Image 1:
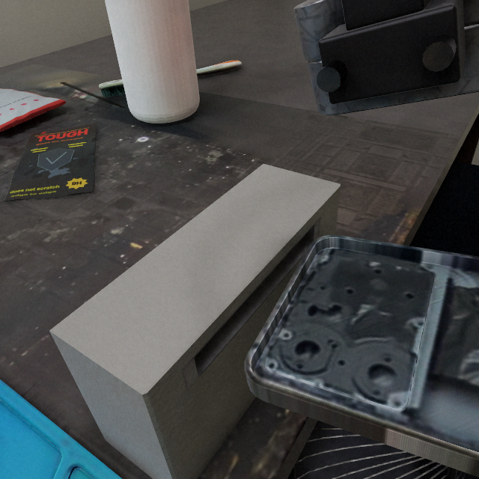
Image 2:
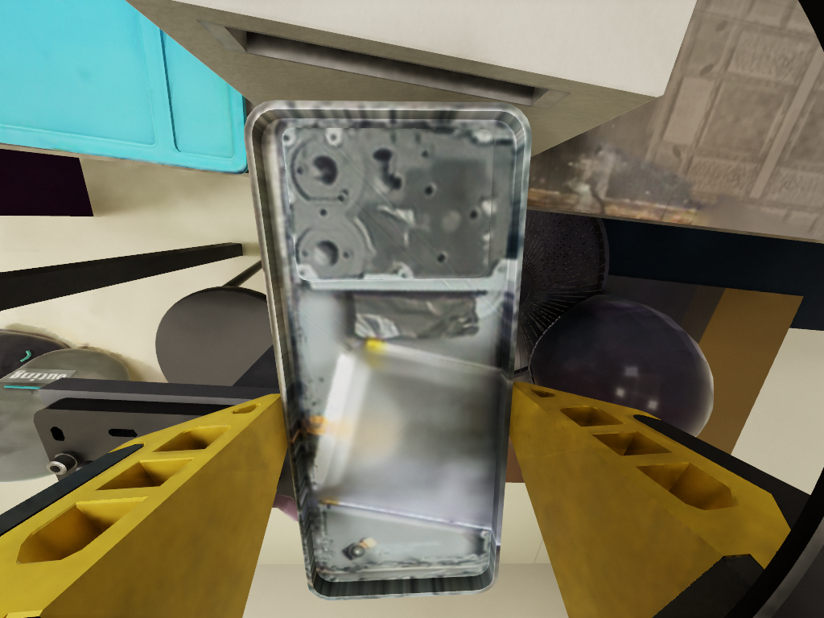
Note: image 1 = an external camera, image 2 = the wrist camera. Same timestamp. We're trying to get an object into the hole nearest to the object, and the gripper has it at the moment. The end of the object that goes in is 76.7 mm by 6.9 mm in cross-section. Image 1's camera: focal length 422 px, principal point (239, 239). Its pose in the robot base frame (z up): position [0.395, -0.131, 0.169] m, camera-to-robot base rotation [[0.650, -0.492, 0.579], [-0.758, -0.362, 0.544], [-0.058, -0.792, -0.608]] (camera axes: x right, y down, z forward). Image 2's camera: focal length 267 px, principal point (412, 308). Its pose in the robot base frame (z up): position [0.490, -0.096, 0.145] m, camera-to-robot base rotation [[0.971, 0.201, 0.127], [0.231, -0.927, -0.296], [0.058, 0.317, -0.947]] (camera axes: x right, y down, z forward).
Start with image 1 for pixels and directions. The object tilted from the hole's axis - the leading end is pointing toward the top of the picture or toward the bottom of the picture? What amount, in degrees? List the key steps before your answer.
Leading end at (283, 298)
50 mm back along its center line: (434, 334)
If it were straight, that would be at (426, 360)
The difference has a component of 27.7 px toward the top of the picture
At about 3.27 px/mm, that's 27.7 / 3.27 = 8.5 mm
Its back end leans asin(8.5 / 50) = 10° that way, so its leading end points toward the bottom of the picture
Answer: 10° down

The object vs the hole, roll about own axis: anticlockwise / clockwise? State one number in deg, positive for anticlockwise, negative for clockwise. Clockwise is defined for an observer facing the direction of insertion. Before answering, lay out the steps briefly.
Across its leading end, its midline runs from (241, 372) to (314, 244)
Matched to the hole, that would run from (241, 372) to (314, 244)
So it's rolled about 0°
Answer: 0

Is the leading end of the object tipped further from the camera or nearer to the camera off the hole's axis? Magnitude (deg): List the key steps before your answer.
If it were straight, the object would be seen about 70° from end-on
It's seen about 71° from end-on
Its back end leans 71 - 70 = 1° further from the camera, so its leading end points nearer to the camera
Answer: 1° nearer
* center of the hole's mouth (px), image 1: (264, 290)
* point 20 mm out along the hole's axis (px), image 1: (313, 311)
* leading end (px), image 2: (391, 107)
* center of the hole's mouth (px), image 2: (395, 70)
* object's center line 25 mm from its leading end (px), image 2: (393, 205)
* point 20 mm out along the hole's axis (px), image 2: (387, 155)
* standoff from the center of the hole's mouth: 8.4 mm
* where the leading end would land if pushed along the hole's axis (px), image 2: (394, 70)
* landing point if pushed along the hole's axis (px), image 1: (264, 290)

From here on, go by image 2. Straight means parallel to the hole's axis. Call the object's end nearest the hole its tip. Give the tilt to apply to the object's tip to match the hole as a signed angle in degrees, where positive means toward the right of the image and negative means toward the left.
+8°

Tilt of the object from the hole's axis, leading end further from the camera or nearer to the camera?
further

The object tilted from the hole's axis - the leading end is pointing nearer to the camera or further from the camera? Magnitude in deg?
6° further
